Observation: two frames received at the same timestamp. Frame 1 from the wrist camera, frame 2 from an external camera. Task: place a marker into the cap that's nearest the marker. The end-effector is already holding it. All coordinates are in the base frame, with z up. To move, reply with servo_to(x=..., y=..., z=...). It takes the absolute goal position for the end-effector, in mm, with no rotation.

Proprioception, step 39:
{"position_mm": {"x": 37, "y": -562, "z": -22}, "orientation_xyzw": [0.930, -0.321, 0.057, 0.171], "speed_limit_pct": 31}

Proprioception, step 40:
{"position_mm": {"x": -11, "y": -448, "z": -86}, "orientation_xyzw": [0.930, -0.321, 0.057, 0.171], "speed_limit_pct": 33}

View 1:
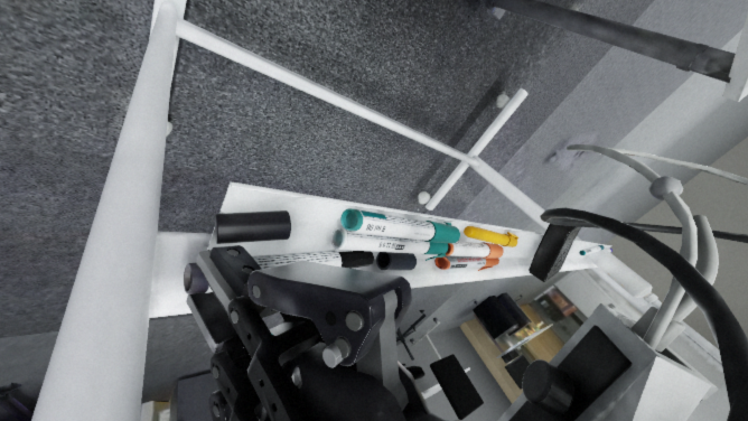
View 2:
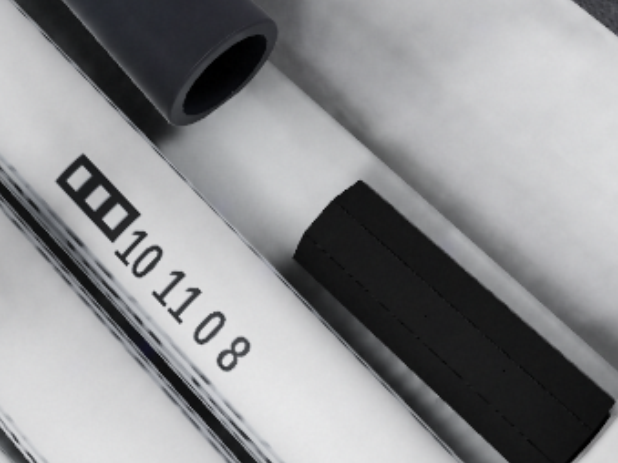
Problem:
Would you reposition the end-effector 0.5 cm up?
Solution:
servo_to(x=-11, y=-448, z=-81)

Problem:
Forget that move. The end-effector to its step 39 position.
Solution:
servo_to(x=37, y=-562, z=-22)
